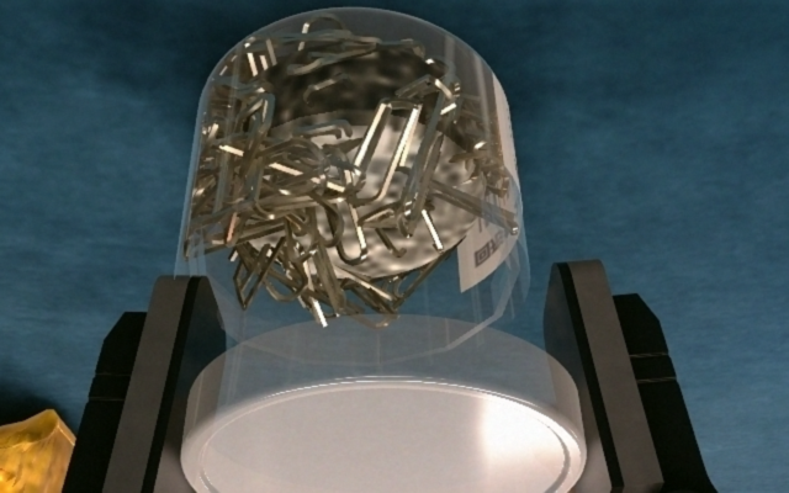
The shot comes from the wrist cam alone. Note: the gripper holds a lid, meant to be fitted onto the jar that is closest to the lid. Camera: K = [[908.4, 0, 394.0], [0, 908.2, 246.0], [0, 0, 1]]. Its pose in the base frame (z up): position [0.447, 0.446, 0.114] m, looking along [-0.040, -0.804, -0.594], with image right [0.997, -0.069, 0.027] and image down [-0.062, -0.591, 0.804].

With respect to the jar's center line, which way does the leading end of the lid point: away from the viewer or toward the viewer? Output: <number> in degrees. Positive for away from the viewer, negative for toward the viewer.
+1
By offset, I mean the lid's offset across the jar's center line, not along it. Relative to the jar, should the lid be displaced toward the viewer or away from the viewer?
Toward the viewer
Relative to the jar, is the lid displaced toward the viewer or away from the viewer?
Away from the viewer
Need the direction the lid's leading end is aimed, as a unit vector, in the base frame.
[0.01, -0.01, -1.00]
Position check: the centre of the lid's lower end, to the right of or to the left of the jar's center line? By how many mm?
Right, 4.3 mm
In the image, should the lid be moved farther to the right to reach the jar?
No
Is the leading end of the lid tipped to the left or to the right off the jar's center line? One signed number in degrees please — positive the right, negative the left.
+1
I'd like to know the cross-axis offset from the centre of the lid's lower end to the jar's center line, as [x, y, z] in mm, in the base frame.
[-3.7, 7.4, 0.0]
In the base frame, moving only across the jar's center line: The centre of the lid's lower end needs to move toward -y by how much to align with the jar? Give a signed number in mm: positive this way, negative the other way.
-7.4
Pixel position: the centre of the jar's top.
(353, 286)
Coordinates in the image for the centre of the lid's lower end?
(384, 418)
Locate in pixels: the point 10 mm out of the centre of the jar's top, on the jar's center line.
(353, 343)
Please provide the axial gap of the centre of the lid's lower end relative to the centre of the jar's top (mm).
18.8 mm
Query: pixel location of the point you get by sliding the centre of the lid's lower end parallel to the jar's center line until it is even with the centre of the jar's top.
(381, 311)
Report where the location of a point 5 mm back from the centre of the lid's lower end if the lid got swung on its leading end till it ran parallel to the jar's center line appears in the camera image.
(384, 449)
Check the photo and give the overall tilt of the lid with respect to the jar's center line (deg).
1°
